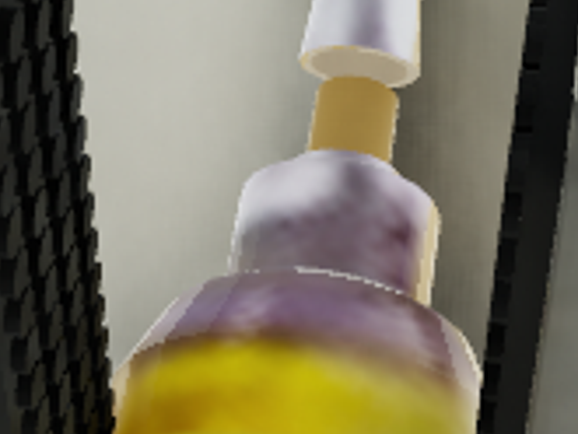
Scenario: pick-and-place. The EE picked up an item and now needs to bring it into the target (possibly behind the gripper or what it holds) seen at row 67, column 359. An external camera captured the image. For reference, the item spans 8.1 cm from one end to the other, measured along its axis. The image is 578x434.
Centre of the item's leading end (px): (357, 98)
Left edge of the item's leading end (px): (316, 91)
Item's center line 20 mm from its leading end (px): (326, 293)
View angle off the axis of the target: 71°
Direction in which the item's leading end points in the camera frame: [0.13, -0.84, 0.53]
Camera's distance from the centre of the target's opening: 19.1 cm
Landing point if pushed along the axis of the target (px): (359, 81)
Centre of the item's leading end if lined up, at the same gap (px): (356, 83)
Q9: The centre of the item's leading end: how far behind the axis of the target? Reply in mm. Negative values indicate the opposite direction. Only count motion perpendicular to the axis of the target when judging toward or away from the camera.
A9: +4
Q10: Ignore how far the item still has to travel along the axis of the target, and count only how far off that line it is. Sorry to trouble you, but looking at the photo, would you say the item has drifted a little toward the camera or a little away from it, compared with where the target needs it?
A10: away
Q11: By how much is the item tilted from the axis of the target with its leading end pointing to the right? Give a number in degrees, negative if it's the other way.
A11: +1
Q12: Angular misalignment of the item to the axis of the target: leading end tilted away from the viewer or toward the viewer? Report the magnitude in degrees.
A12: Away, 14°
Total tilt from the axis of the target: 14°
